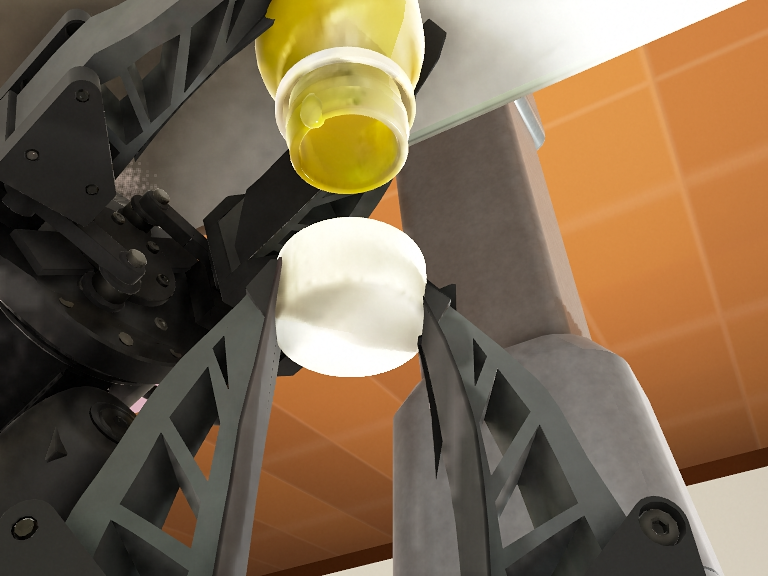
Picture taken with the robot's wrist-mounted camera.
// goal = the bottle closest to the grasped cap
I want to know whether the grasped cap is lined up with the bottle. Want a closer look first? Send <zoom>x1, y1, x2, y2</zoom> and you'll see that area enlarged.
<zoom>210, 0, 580, 370</zoom>
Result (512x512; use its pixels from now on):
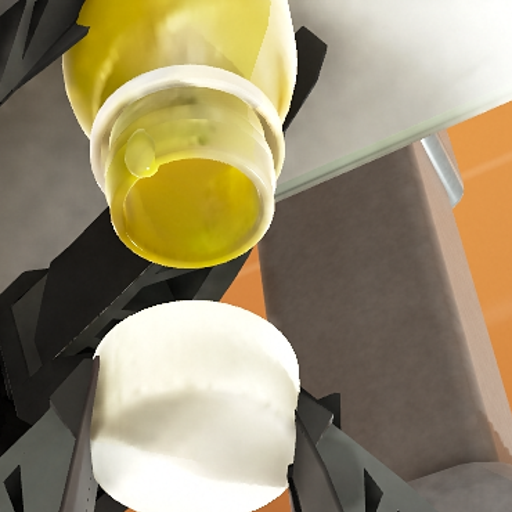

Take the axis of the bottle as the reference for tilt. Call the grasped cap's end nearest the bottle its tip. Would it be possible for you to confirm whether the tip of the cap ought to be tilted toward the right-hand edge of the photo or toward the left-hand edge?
It ought to be tilted toward the left-hand edge.

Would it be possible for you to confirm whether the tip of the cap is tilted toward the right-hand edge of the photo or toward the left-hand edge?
It is tilted toward the right-hand edge.

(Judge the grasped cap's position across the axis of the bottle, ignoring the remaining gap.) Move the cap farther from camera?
No

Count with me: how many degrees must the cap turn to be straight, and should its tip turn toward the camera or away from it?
7 degrees, toward the camera.

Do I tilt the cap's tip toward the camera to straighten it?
Yes.
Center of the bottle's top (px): [189, 213]
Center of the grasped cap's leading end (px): [195, 376]
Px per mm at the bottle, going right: 6.4
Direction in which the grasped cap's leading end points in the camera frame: [-0.03, -0.73, 0.68]
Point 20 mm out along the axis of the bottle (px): [197, 309]
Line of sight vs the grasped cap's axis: 46 degrees
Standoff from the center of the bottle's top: 23.7 mm
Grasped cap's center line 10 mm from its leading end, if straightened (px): [199, 430]
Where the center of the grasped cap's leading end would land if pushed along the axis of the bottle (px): [186, 262]
